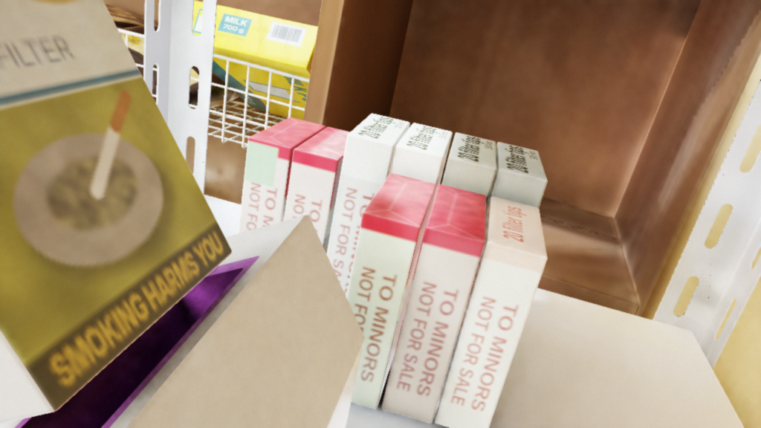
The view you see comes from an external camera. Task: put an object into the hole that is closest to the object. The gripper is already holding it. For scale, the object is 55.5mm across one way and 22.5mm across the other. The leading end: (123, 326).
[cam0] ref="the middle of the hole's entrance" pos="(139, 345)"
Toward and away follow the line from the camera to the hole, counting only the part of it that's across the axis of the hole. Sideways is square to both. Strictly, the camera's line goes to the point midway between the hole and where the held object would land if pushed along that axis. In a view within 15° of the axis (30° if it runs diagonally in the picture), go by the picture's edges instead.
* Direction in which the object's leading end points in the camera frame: [0.38, 0.89, 0.26]
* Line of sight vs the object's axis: 76.3 degrees
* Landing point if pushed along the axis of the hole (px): (141, 354)
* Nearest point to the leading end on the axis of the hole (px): (122, 318)
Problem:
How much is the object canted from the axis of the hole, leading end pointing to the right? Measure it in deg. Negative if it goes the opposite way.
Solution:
-1.0
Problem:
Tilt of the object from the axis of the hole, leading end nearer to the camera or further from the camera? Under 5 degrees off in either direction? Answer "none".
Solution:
none
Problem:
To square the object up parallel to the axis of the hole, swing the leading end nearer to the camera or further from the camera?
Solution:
Further
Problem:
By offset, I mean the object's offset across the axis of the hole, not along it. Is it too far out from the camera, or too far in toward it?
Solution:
Too far in toward the camera, 4.9 mm.
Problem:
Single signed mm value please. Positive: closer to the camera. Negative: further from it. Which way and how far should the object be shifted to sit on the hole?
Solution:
-4.9
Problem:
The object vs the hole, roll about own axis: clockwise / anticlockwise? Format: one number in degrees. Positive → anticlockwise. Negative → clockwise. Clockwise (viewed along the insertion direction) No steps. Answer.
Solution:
1.3
